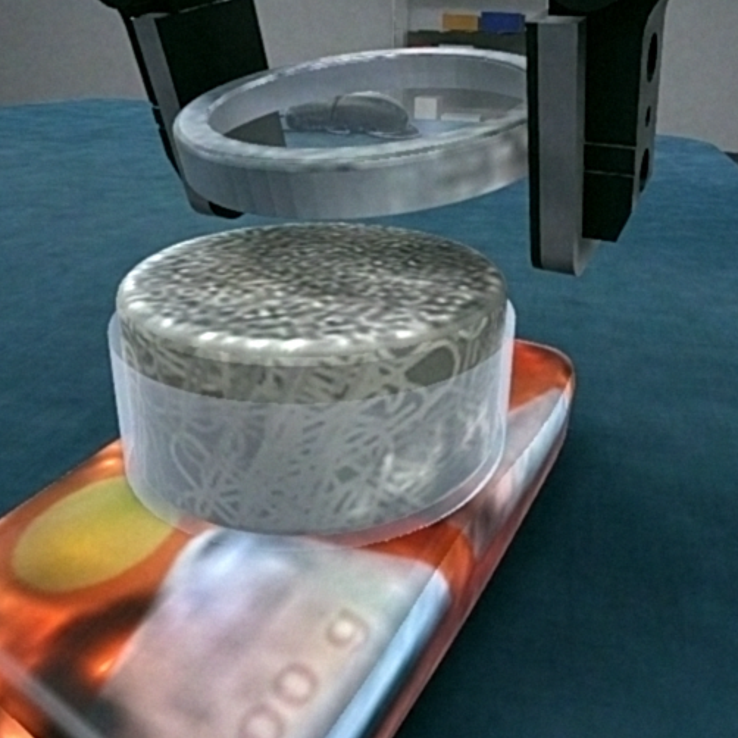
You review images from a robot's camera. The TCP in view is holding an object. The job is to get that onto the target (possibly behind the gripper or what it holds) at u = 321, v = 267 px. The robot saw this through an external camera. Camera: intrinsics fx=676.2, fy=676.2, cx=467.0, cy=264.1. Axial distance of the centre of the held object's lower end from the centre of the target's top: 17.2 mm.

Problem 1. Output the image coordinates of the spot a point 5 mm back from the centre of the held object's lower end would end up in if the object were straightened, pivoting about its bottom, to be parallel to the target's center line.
(379, 107)
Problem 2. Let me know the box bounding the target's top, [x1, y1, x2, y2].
[117, 219, 504, 346]
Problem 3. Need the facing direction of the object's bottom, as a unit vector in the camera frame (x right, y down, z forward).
[0.07, 0.86, 0.50]
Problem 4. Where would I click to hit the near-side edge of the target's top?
(311, 347)
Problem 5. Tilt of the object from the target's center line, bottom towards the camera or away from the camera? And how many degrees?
away, 10 degrees
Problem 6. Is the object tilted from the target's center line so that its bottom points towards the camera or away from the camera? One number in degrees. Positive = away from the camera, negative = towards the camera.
10
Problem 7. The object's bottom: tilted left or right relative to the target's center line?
right
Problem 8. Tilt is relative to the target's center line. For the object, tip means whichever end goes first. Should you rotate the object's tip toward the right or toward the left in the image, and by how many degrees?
Toward the left, 8°
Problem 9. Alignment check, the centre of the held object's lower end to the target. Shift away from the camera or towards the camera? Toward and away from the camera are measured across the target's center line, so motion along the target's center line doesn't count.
towards
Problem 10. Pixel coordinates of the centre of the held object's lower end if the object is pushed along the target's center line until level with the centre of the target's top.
(379, 236)
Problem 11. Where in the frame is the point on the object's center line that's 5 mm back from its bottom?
(375, 108)
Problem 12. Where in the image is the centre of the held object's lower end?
(379, 137)
